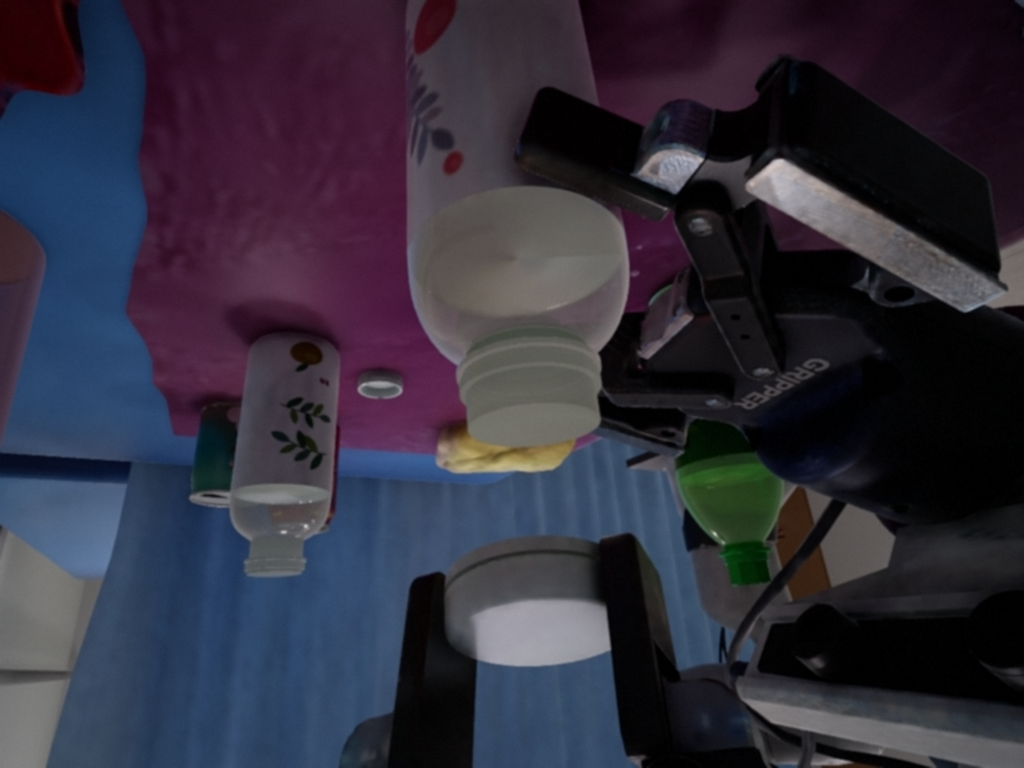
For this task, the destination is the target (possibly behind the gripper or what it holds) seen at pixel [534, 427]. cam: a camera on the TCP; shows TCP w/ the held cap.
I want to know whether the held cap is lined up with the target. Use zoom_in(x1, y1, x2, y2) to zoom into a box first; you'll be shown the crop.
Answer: zoom_in(370, 310, 770, 710)
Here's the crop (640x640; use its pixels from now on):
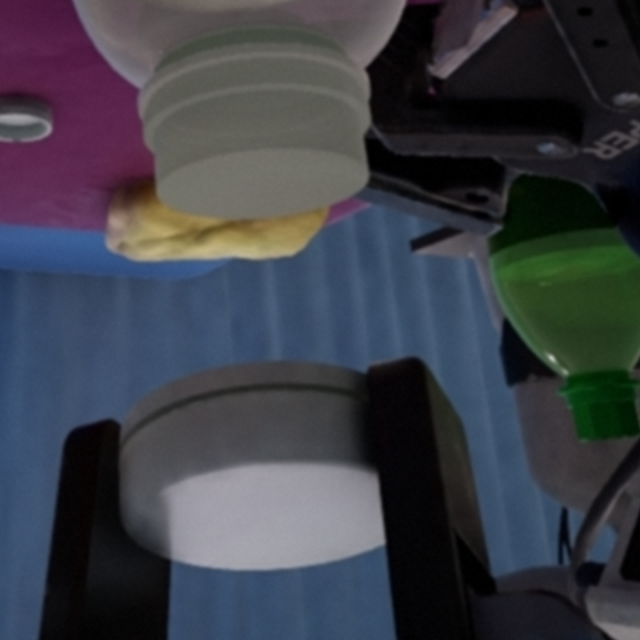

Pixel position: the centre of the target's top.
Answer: [262, 187]

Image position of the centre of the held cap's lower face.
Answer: [265, 431]

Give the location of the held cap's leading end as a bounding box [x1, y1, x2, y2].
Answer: [120, 360, 410, 488]

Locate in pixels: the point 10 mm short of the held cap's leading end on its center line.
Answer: [270, 506]

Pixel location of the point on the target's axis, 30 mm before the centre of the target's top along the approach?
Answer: [279, 374]

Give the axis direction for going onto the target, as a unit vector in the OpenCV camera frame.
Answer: [-0.07, -0.92, 0.39]

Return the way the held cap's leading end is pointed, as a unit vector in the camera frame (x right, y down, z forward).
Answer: [-0.04, -0.73, 0.69]

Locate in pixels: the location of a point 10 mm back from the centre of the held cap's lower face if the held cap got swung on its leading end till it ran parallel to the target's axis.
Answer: [271, 511]

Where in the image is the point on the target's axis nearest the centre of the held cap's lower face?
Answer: [284, 436]

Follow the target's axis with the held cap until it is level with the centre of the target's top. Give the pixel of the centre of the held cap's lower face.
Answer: [244, 164]

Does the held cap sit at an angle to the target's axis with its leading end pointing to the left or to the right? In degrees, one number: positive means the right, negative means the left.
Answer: 0

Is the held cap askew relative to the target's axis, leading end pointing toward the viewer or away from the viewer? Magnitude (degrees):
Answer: away, 20 deg

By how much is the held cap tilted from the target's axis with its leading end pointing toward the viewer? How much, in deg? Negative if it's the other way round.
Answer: -20

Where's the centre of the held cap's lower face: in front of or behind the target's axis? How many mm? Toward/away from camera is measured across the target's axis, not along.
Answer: in front, 12.0 mm

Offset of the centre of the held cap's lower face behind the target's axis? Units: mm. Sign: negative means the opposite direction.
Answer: -12.0
